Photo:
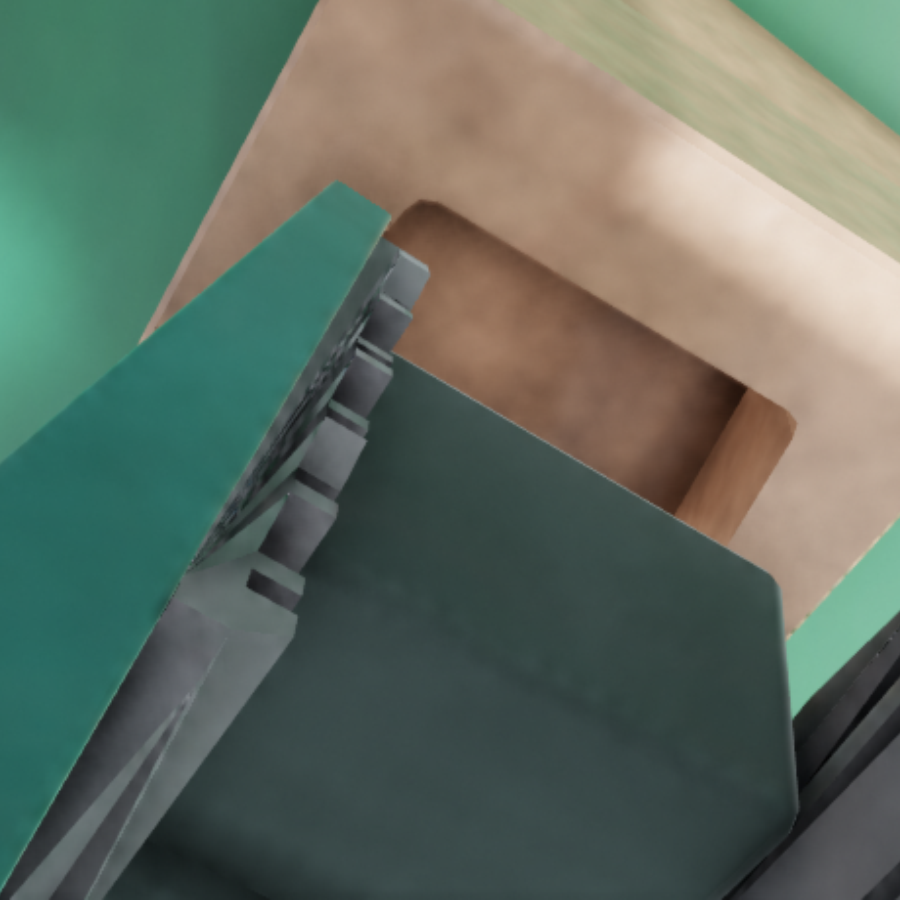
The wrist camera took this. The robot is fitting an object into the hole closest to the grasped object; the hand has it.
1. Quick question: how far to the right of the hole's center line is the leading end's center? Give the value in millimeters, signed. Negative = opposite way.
-1
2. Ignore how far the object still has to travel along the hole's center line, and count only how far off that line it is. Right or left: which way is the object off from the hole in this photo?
It's off to the left.
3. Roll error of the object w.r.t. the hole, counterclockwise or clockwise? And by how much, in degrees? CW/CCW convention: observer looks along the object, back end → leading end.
0 degrees
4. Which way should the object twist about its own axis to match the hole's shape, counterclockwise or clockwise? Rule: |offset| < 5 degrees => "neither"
neither
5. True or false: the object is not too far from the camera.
False
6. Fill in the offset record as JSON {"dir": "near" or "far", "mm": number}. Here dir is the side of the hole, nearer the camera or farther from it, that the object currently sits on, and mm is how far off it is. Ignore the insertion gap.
{"dir": "far", "mm": 4}
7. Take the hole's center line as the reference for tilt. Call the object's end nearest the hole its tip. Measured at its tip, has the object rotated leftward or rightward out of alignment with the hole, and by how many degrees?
Rightward, 4°
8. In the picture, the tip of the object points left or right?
right
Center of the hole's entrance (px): (435, 568)
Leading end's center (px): (394, 710)
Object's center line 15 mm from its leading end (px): (353, 843)
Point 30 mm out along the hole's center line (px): (393, 800)
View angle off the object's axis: 43 degrees
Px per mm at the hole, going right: 10.5
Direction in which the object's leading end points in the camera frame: [0.08, -0.49, 0.87]
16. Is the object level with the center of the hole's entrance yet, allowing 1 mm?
No
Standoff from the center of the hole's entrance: 16 mm
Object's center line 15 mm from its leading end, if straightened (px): (367, 844)
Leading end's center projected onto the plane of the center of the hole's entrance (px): (416, 595)
